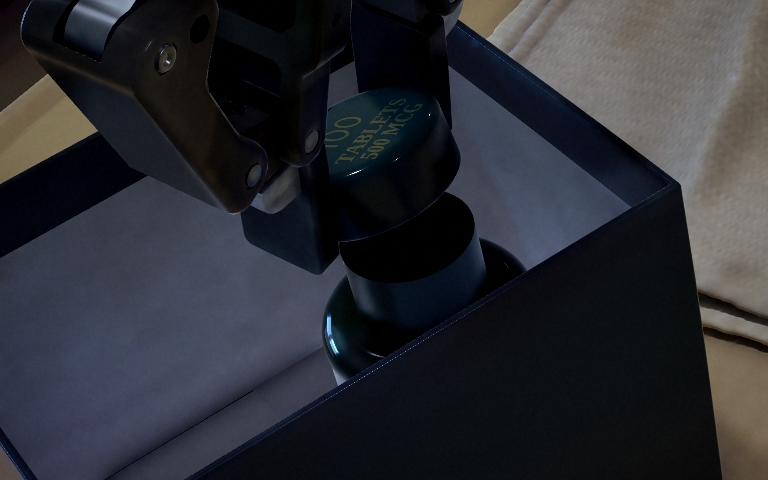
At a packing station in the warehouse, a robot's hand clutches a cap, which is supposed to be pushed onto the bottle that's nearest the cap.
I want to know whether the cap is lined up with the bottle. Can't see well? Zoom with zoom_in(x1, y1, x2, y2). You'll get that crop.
zoom_in(290, 60, 560, 330)
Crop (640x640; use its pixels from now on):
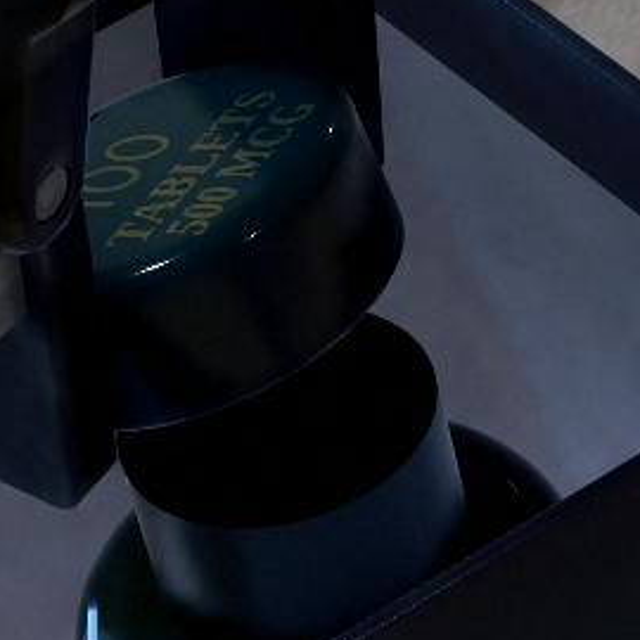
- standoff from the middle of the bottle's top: 7.5 mm
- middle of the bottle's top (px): (276, 413)
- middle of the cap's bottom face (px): (214, 306)
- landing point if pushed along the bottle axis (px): (230, 365)
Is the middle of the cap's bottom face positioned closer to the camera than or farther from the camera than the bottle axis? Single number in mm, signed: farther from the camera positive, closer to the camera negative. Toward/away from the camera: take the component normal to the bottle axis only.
8.5
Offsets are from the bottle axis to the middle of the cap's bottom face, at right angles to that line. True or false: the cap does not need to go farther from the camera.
True
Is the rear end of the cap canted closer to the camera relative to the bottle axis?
no
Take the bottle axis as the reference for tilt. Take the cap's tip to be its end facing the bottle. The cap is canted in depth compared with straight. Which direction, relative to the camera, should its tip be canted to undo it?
Away from the camera
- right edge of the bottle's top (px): (436, 368)
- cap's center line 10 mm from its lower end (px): (172, 221)
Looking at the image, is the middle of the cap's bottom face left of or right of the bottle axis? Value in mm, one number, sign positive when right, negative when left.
-2.9
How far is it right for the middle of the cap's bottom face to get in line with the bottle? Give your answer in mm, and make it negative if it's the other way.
2.9
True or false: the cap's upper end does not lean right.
true
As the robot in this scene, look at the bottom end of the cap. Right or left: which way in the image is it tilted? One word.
right
